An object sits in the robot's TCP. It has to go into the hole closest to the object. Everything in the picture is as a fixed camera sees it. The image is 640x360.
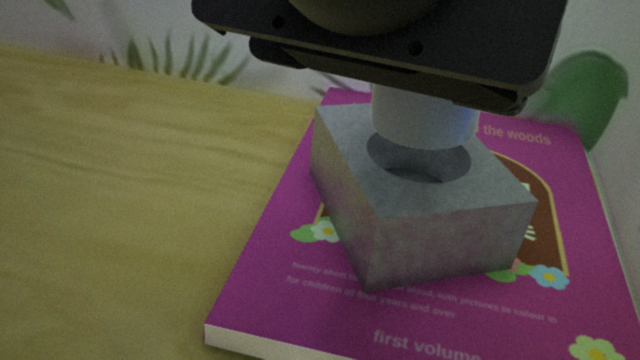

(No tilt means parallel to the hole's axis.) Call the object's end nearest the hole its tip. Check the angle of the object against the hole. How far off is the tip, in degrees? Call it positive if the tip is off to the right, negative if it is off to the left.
+4.2°

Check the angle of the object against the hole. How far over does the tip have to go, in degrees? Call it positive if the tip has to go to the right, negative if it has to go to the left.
-4.2°

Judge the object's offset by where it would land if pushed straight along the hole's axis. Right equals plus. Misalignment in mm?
-1.2 mm

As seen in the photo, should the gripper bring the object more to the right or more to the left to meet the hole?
It should bring it more to the right.

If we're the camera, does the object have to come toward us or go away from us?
toward us
